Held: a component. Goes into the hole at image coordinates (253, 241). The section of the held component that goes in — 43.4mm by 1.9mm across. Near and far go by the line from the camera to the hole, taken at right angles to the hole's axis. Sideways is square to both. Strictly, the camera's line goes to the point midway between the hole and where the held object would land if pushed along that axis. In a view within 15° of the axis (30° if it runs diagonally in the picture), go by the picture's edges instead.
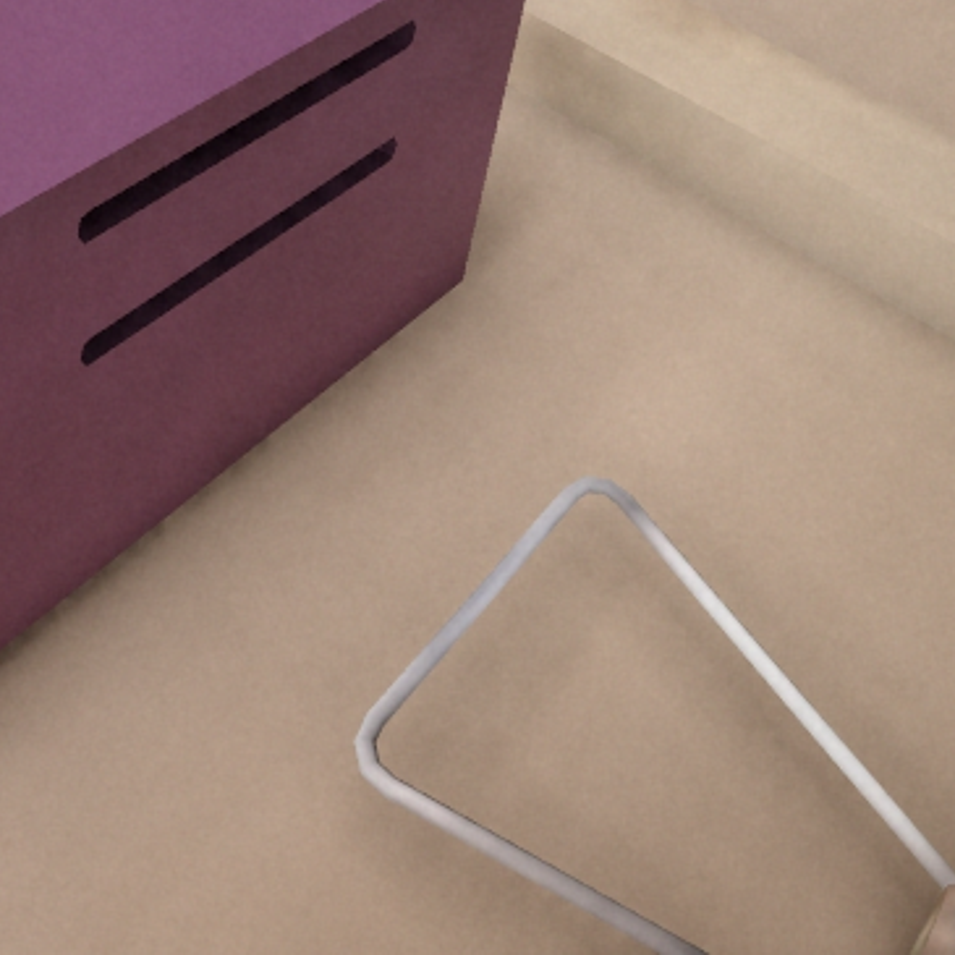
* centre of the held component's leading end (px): (471, 592)
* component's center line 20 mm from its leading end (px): (640, 722)
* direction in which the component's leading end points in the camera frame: [-0.77, -0.48, 0.41]
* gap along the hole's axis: 34 mm
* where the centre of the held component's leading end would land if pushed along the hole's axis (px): (232, 395)

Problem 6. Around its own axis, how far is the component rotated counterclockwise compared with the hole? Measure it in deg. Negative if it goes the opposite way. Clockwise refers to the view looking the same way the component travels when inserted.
+1

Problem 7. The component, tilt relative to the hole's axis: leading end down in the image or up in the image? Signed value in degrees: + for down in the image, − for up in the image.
+2

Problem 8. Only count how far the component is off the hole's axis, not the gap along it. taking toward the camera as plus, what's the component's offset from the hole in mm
-19 mm

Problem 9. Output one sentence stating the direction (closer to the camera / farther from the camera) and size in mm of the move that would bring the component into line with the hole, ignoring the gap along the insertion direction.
Move it 19 mm closer to the camera.

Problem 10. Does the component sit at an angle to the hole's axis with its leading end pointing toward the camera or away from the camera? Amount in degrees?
3 deg toward

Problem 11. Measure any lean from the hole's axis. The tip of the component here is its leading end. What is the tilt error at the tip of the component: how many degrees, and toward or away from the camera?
3° toward the camera

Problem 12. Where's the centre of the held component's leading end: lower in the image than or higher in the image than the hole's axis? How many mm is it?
14 mm lower
